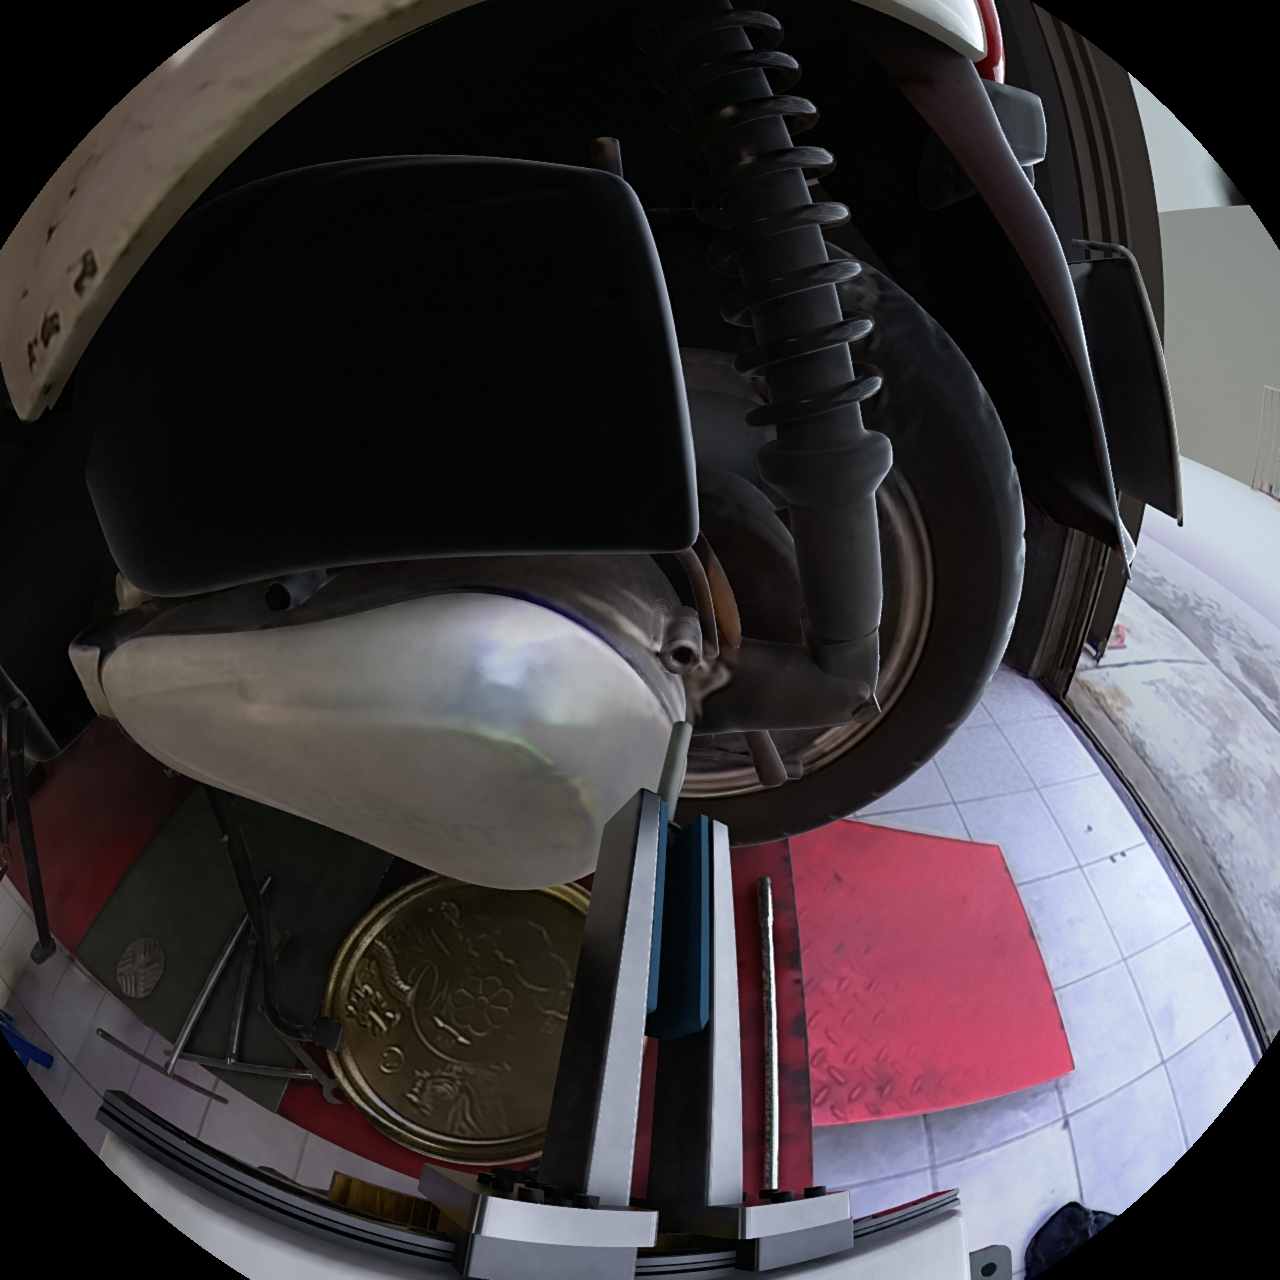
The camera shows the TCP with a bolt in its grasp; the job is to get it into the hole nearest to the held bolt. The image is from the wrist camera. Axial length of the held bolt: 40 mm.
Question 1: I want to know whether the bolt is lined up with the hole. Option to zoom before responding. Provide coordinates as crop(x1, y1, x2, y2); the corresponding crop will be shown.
crop(570, 630, 790, 850)
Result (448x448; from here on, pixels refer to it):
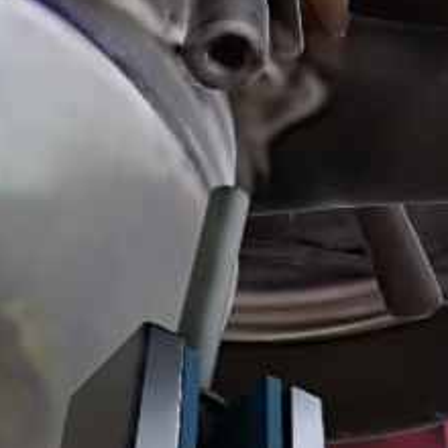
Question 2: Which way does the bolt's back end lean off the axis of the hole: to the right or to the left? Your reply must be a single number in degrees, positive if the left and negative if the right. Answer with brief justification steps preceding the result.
Leading end at x=229, y=195
20 mm back along its center line: x=204, y=310
If it were straight, that would be at x=224, y=291
The difference has a component of 18.4 px to the left
At about 7.42 px/mm, that's 18.4 / 7.42 = 2.5 mm
Its back end leans asin(2.5 / 20) = 7° that way, so its leading end points to the right
Answer: 7
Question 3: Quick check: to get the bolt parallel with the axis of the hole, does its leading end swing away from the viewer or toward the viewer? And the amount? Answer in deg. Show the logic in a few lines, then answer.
If it were straight, the bolt would be seen about 41° from end-on
It's seen about 55° from end-on
Its back end leans 55 - 41 = 14° away from the viewer, so its leading end points toward the viewer
Answer: 14° away
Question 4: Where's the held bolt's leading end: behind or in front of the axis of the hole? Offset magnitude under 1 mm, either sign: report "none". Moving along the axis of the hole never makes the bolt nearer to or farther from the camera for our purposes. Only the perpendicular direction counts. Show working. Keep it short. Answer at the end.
Leading end at x=229, y=195, hole at x=224, y=57
Gap along the axis ≈ 33.3 mm
Pushed straight in, it lands at x=236, y=70
Its miss has a component of 12.0 px away from the viewer
Scale that way ≈ 4.83 px/mm
Offset = 12.0 / 4.83 = 2.5 mm
Answer: Behind
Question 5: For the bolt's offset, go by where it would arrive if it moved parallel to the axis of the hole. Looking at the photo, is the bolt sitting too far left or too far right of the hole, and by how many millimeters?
Too far right, 2.2 mm
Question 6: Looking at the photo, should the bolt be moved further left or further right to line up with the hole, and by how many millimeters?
Further left, 2.2 mm
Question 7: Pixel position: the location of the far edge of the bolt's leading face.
x=229, y=206
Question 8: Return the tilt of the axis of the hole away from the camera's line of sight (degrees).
33
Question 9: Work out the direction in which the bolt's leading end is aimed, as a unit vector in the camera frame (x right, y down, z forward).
[0.22, -0.69, 0.69]
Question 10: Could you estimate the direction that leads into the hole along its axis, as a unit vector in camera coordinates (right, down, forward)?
[0.10, -0.51, 0.85]
